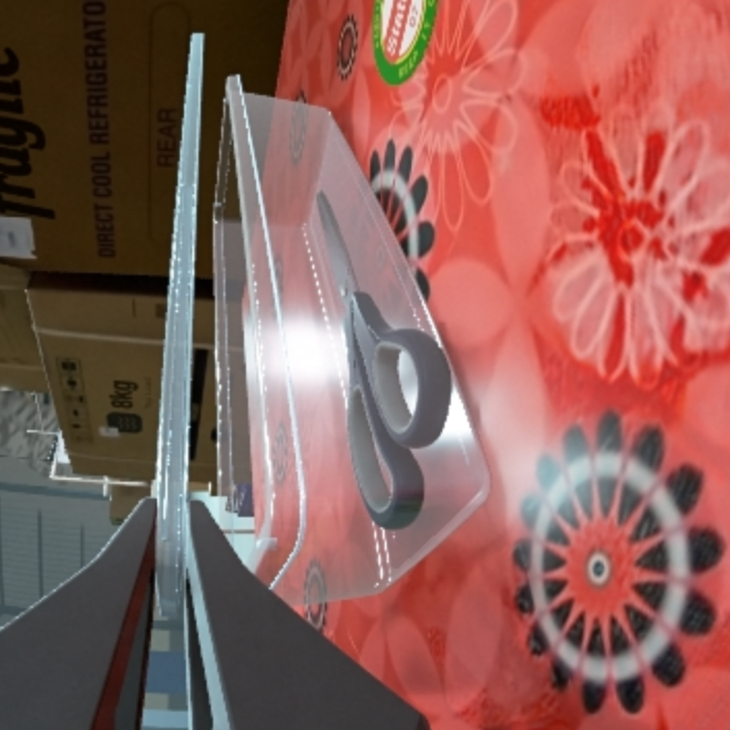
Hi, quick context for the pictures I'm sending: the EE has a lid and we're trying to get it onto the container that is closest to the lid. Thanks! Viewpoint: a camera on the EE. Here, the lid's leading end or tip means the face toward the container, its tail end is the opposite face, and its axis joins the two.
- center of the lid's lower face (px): (191, 262)
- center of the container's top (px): (226, 286)
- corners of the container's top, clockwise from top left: (227, 71), (275, 532), (219, 639), (213, 222)
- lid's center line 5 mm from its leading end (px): (180, 262)
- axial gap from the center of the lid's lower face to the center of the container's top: 17 mm
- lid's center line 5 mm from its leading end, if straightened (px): (180, 262)
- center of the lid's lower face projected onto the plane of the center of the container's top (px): (227, 264)
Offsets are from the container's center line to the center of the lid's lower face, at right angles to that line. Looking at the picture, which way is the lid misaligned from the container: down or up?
Up
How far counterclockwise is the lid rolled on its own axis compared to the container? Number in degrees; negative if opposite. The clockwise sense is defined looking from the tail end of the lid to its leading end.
-7
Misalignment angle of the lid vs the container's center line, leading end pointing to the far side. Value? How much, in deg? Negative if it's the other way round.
0
